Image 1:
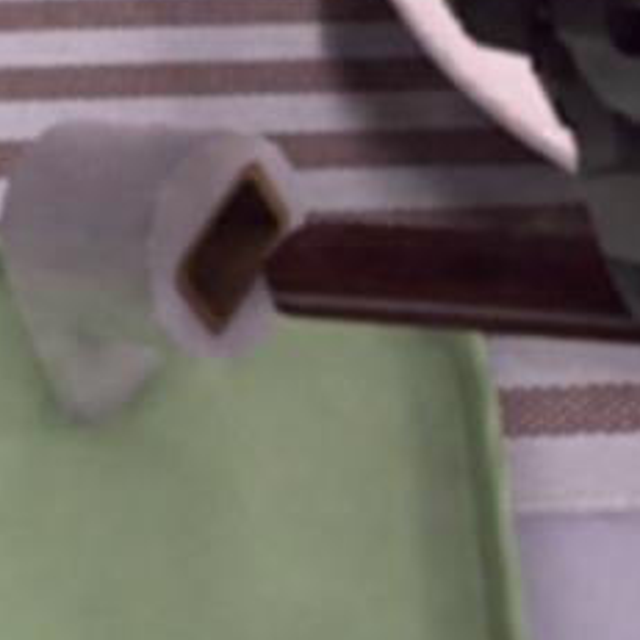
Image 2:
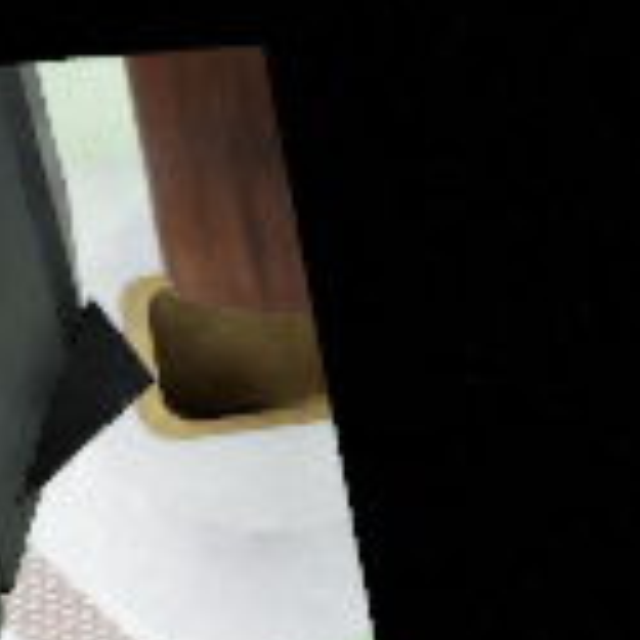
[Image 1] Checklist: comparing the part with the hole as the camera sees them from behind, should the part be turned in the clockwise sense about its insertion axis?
No
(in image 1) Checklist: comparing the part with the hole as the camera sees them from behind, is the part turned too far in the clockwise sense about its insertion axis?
Yes
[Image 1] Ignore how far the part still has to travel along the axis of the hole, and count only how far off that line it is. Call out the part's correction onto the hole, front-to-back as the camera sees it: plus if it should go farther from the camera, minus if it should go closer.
-2.4 mm
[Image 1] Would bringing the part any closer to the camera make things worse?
No
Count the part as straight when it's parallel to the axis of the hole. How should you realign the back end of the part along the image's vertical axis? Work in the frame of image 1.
Tilt it down
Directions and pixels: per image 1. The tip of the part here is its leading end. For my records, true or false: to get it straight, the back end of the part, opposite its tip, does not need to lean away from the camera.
True
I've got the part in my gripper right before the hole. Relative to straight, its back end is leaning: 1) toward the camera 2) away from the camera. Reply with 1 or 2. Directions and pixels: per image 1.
2
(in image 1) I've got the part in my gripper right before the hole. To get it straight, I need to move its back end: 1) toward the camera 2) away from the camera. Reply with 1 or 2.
1
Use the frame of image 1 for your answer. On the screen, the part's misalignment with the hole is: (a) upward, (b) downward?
(b) downward
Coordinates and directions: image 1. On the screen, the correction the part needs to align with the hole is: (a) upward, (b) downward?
(a) upward
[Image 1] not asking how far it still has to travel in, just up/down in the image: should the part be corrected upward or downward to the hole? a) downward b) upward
b
